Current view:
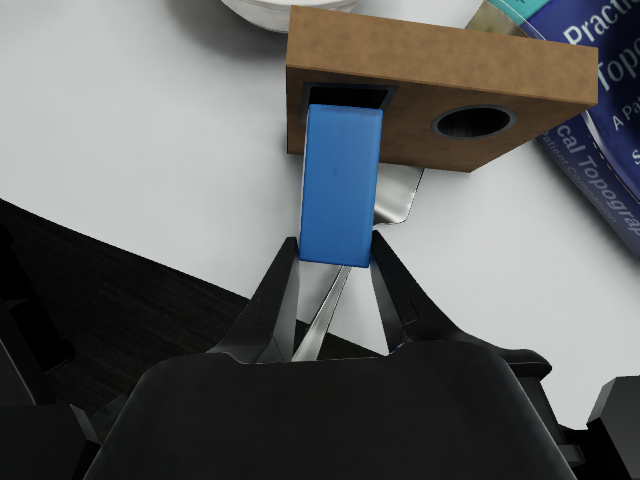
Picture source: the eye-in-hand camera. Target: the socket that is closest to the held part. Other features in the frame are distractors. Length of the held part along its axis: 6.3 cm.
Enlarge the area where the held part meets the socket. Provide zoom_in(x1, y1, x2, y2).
zoom_in(190, 20, 500, 330)
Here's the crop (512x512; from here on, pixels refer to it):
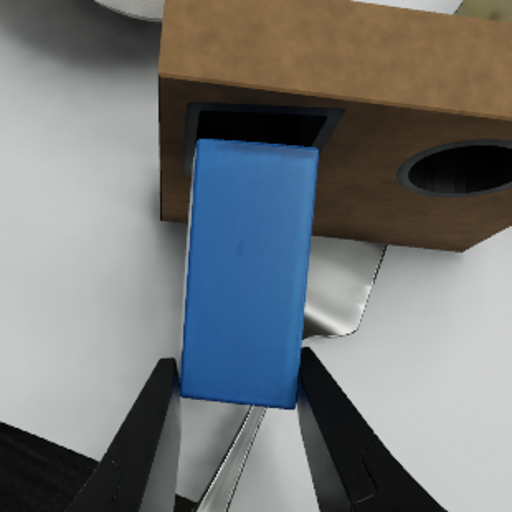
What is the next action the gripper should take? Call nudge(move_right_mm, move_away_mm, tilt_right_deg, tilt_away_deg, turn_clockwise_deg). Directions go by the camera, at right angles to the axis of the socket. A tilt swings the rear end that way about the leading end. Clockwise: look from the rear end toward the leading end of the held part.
nudge(0.7, 3.0, 1, -11, 0)
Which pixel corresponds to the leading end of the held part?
[248, 157]
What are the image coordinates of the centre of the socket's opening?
[252, 146]
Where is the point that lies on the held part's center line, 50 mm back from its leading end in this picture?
[232, 345]
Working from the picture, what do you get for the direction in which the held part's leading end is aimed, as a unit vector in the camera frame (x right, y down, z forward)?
[0.08, -0.99, -0.11]
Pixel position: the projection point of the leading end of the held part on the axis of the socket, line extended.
[251, 162]
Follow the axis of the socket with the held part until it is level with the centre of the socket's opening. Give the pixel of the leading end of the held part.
[250, 141]
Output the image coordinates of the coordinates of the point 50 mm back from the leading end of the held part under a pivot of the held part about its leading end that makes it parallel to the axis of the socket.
[234, 344]
